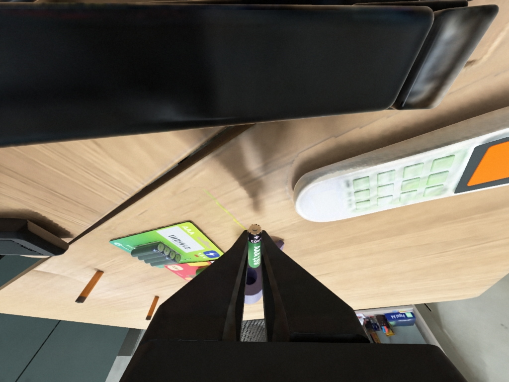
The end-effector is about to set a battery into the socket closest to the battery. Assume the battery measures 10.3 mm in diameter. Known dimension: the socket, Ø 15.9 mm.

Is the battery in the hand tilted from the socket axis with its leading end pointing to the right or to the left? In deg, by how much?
0 deg
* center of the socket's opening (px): (249, 275)
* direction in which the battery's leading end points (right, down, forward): [-0.01, 0.81, 0.59]
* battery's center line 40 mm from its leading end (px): (254, 232)
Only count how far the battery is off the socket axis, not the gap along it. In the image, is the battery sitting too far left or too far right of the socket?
Right
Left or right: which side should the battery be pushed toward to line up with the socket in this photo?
left
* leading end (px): (254, 262)
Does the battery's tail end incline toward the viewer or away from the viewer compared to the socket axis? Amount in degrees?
away, 6 deg
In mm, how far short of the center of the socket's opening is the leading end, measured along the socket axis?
Hard to tell from this far: roughly 29 to 48 mm. A closer look would help.
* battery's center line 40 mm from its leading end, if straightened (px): (255, 237)
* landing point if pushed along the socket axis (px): (253, 276)
